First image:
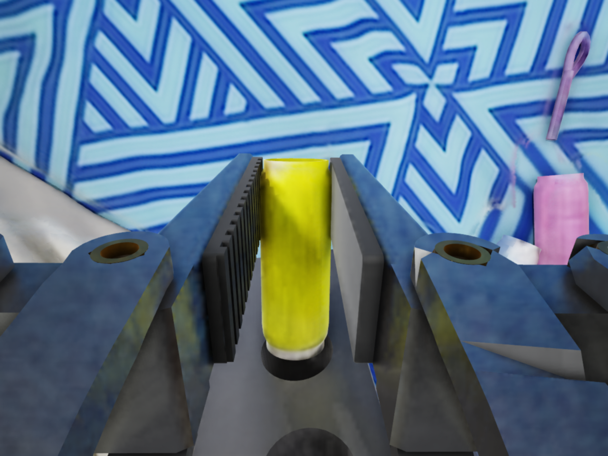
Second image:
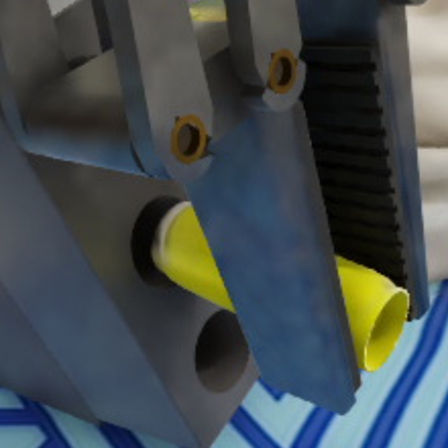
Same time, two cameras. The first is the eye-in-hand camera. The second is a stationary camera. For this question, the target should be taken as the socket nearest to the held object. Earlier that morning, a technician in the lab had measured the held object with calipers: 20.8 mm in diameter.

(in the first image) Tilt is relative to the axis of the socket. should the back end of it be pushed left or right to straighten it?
left
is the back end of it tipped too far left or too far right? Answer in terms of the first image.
right
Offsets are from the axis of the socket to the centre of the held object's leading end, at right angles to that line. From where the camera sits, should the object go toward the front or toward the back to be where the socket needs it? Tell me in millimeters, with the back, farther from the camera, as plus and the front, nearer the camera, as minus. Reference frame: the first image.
+2.0 mm
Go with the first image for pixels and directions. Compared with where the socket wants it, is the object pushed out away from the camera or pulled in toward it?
Pulled in
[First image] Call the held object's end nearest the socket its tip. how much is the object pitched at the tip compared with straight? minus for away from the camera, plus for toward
+16°
